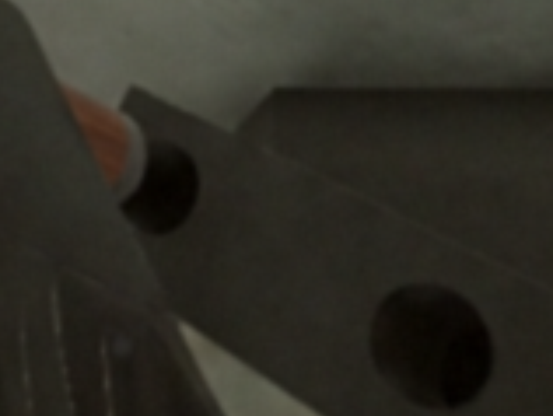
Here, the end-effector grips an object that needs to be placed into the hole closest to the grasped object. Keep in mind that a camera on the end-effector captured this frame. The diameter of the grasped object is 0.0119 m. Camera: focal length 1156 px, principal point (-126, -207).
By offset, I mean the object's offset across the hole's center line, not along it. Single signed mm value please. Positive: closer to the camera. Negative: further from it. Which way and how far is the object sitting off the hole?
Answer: 4.2
